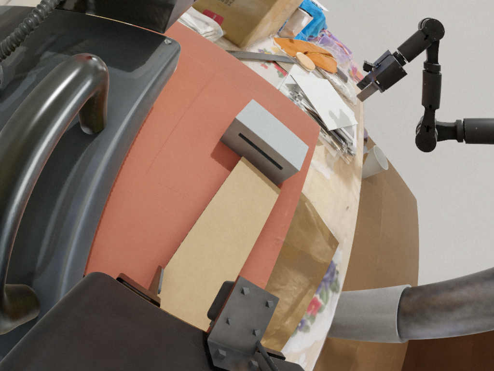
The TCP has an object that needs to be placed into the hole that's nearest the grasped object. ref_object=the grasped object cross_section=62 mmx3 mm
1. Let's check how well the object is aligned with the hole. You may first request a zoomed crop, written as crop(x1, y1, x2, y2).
crop(90, 81, 380, 371)
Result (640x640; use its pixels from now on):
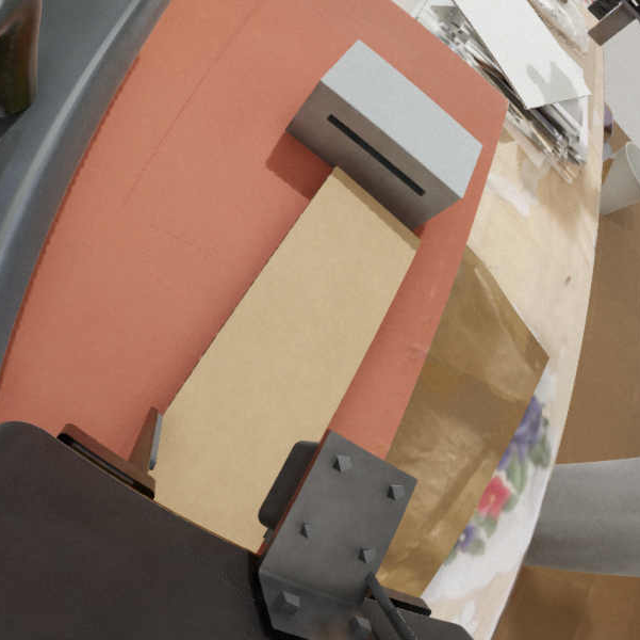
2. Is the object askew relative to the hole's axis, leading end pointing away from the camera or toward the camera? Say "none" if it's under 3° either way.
none
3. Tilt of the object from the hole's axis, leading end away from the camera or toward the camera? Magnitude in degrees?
1.1° toward
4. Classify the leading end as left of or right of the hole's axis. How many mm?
13.9 mm right
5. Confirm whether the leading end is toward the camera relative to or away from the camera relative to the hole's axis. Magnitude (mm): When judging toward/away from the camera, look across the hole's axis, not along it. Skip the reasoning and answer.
20.3 mm away
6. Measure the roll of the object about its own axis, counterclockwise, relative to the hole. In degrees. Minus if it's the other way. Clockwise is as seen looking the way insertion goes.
-3.1
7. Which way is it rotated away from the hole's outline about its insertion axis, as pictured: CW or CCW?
CW
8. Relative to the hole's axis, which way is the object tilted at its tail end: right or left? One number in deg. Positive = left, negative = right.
1.0
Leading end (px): [379, 205]
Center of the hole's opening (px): [377, 155]
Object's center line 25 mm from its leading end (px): [359, 238]
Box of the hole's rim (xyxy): [326, 113, 426, 196]
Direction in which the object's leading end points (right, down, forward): [0.44, -0.70, 0.56]
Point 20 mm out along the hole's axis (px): [361, 180]
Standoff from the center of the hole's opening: 10.9 mm
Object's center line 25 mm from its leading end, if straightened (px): [360, 238]
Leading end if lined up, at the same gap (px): [369, 169]
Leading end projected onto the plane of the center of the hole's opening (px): [386, 191]
